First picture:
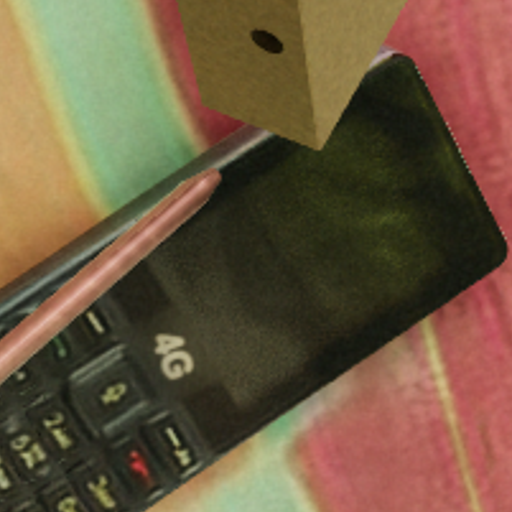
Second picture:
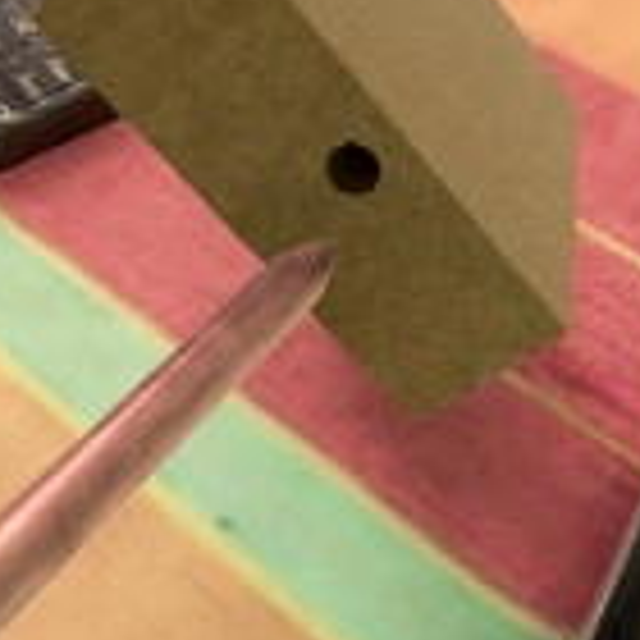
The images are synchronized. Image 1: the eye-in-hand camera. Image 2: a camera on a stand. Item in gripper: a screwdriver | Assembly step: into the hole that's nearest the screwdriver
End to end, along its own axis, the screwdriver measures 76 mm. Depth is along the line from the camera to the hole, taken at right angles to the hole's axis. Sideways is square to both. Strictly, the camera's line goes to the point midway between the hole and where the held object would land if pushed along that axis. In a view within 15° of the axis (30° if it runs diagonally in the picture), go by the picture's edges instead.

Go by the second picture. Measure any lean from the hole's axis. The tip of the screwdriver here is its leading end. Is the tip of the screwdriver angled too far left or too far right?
Too far right

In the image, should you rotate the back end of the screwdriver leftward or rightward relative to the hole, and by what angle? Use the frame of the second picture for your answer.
Rightward, 12°

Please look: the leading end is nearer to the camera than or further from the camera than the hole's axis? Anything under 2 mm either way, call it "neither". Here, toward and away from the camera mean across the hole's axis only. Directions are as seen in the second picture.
Nearer

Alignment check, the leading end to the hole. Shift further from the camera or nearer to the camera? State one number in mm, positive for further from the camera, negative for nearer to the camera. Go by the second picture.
+3.4

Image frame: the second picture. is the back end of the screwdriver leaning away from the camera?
yes

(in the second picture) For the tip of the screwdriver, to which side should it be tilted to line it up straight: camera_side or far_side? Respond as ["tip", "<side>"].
["tip", "far_side"]
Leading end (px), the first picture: (215, 173)
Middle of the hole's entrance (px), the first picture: (267, 41)
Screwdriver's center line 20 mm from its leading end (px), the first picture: (103, 272)
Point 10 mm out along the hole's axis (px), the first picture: (231, 101)
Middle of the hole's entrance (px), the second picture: (353, 169)
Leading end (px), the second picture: (323, 252)
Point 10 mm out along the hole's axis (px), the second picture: (326, 218)
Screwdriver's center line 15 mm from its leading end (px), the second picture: (195, 379)
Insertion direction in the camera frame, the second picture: [0.16, -0.56, 0.81]
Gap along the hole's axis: 20.5 mm
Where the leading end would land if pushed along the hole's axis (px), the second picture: (379, 143)
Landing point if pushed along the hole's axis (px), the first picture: (290, 48)
